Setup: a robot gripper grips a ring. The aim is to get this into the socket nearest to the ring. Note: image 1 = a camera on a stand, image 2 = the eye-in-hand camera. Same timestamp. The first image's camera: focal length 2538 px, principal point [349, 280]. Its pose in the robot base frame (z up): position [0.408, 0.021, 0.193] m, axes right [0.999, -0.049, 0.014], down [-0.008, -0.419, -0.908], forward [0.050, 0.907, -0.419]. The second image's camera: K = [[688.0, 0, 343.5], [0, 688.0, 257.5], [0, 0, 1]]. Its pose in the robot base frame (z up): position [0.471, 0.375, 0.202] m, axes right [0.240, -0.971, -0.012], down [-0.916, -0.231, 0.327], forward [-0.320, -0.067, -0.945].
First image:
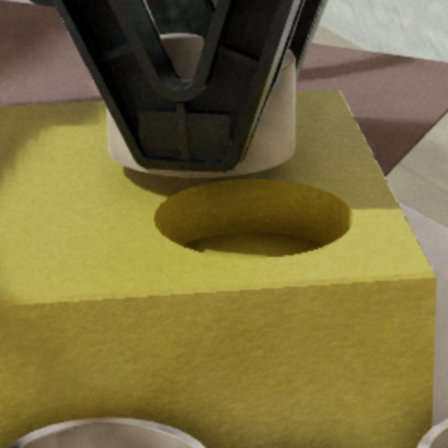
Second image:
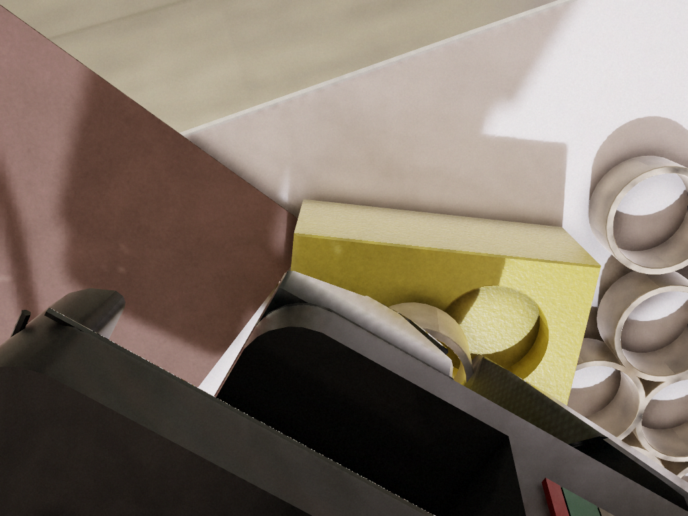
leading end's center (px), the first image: [201, 148]
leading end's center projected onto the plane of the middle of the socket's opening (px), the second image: [410, 349]
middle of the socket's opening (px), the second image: [490, 339]
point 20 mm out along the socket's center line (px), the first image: [253, 73]
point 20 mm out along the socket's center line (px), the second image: [509, 383]
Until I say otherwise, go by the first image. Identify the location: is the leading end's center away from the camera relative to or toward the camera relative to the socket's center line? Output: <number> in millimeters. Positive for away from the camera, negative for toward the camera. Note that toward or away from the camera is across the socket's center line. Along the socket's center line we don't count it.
17
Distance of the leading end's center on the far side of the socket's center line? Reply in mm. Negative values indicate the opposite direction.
17
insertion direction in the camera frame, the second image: [0.01, -0.33, 0.95]
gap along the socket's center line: 3 mm
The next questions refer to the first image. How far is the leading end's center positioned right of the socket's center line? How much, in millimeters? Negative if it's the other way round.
-7
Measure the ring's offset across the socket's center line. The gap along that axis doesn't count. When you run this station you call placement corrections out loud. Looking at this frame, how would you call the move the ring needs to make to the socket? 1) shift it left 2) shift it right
2
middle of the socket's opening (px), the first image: [253, 217]
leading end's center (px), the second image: [411, 355]
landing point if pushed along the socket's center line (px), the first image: [201, 168]
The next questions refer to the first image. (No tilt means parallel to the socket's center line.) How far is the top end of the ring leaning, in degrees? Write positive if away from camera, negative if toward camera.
+4.3°
